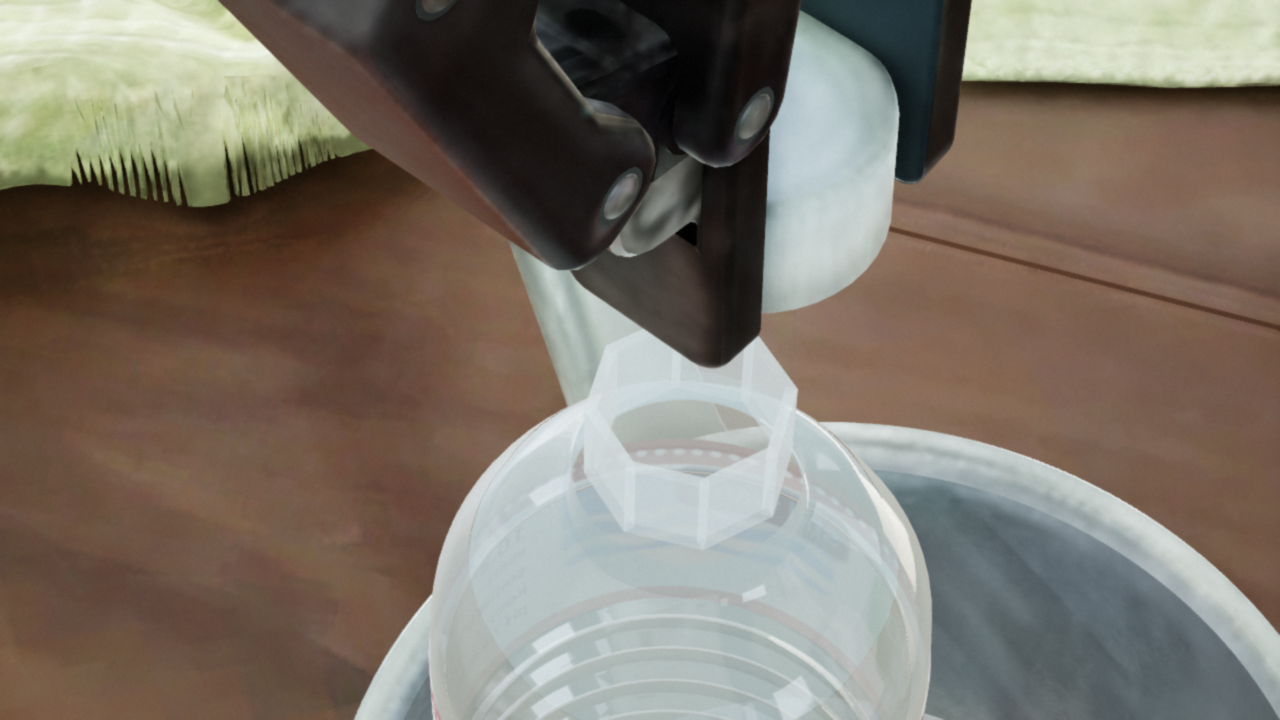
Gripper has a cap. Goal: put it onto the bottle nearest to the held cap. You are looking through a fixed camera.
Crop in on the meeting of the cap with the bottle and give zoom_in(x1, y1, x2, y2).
zoom_in(350, 0, 970, 620)
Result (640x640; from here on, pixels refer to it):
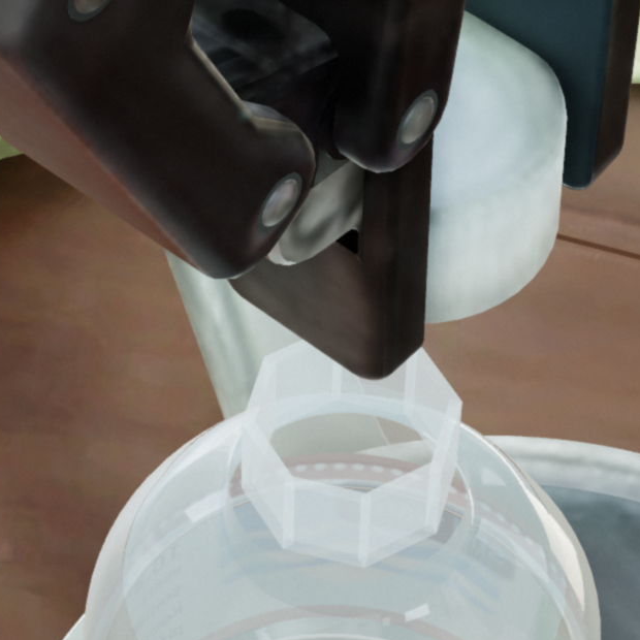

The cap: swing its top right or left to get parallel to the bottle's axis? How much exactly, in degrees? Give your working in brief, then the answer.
Bottom at [414, 210]
10 mm back along its center line: [418, 147]
If it were straight, that would be at [418, 147]
The difference has a component of 0.4 px left
At about 9.91 px/mm, that's 0.4 / 9.91 = 0.0 mm
Its top leans asin(0.0 / 10) = 0° that way
Final answer: 0 degrees

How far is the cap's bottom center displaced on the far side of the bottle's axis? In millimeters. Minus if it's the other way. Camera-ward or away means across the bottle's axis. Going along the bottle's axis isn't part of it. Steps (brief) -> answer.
Bottom at [414, 210], bottle at [351, 412]
Gap along the axis ≈ 33.5 mm
Pushed straight on, it lands at [401, 398]
Its miss has a component of 16.4 px away from the camera
Scale that way ≈ 7.3 px/mm
Offset = 16.4 / 7.3 = 2.2 mm
Final answer: 2.2

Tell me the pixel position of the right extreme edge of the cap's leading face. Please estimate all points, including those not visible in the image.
[559, 217]

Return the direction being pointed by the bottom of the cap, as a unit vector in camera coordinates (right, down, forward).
[-0.01, 0.59, 0.81]

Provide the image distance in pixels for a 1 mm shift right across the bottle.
9.0

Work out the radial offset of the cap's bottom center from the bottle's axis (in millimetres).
5.9 mm
